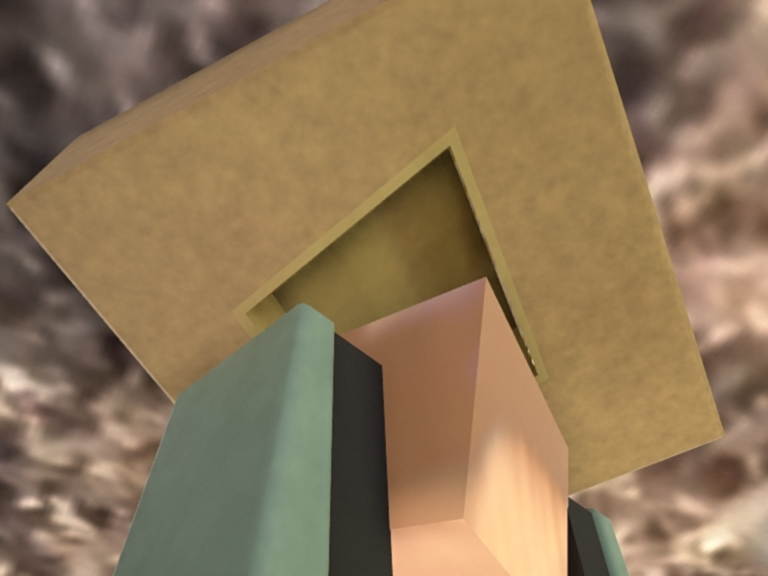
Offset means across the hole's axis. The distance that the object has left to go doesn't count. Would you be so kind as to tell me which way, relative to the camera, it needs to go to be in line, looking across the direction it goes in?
Toward the camera
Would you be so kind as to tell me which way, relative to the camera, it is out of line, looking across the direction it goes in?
Away from the camera
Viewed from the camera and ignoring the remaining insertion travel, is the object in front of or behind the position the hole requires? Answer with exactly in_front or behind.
behind
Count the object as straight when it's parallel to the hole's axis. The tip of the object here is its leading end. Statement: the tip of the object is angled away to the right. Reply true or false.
true
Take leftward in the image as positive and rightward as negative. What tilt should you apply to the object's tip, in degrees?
16°
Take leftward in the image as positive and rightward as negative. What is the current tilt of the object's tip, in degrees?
-16°
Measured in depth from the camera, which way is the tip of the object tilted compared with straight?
Toward the camera
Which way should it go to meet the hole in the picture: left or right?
Left
